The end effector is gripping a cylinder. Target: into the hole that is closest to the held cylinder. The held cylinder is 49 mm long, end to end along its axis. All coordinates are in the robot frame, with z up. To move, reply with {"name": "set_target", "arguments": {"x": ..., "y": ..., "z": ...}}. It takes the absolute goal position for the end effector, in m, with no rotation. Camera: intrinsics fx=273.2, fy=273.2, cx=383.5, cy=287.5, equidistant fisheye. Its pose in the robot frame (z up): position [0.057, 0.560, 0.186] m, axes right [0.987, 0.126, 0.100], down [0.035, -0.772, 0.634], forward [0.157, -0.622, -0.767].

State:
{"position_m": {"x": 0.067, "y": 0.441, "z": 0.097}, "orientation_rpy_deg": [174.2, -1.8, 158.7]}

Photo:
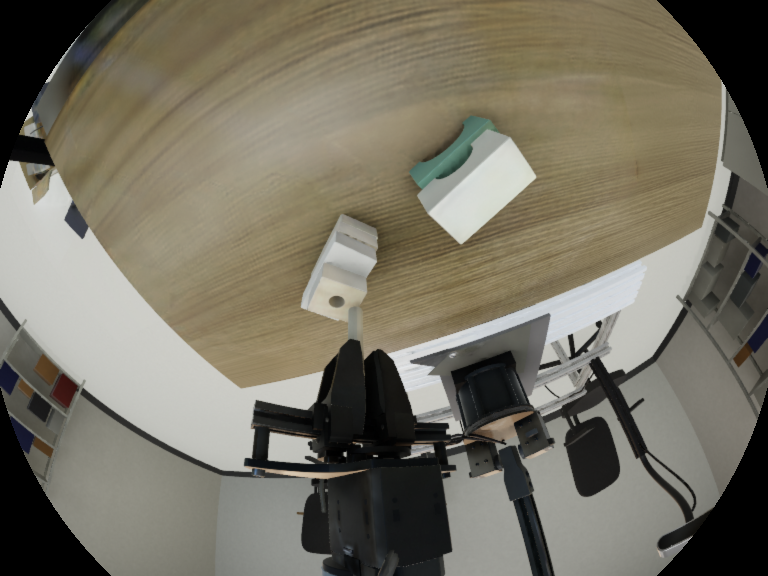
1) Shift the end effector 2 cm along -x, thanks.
{"name": "set_target", "arguments": {"x": 0.047, "y": 0.441, "z": 0.097}}
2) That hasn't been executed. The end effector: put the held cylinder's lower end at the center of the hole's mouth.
{"name": "set_target", "arguments": {"x": 0.055, "y": 0.444, "z": 0.093}}
